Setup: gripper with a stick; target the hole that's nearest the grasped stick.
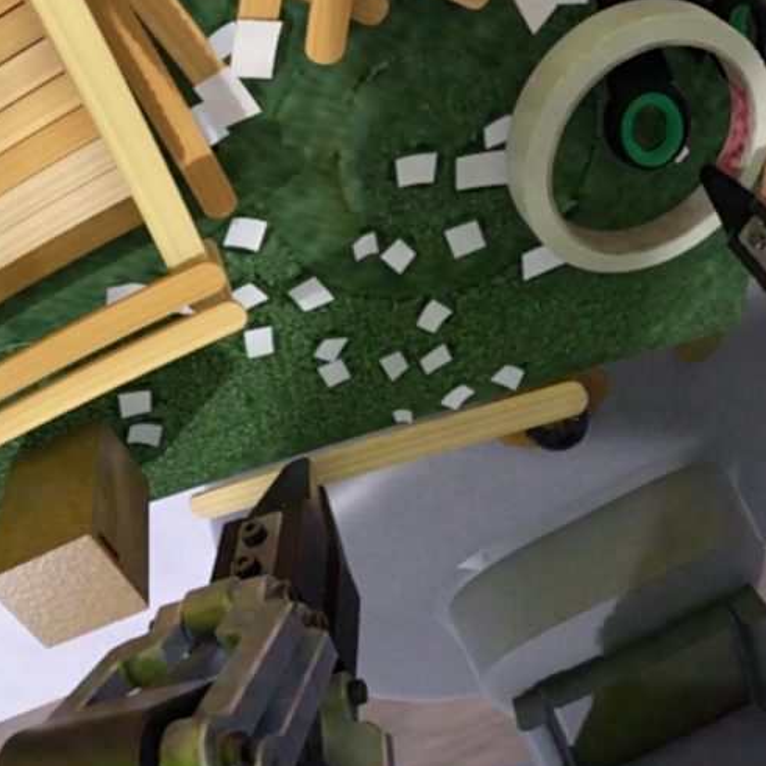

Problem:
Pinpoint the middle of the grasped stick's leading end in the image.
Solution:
(191, 509)
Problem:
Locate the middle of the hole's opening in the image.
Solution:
(109, 546)
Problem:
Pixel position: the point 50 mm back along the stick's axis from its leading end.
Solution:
(360, 458)
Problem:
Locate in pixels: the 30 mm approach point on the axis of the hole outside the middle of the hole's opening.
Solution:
(201, 506)
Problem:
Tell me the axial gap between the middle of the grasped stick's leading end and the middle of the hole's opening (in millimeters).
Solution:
26.6 mm
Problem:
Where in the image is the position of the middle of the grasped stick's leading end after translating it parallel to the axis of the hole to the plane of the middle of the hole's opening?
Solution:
(110, 544)
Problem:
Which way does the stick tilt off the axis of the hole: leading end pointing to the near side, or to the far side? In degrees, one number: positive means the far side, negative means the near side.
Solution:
+11
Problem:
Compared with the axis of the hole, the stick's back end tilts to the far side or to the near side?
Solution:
near side
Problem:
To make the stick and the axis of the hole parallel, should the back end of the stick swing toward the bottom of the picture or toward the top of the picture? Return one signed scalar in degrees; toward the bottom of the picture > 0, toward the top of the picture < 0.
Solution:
-6
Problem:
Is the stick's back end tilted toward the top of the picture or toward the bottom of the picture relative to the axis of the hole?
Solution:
down
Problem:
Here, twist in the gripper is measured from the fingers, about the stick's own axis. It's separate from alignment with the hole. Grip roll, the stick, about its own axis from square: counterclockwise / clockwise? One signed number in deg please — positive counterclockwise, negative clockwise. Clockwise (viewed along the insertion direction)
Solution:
+9
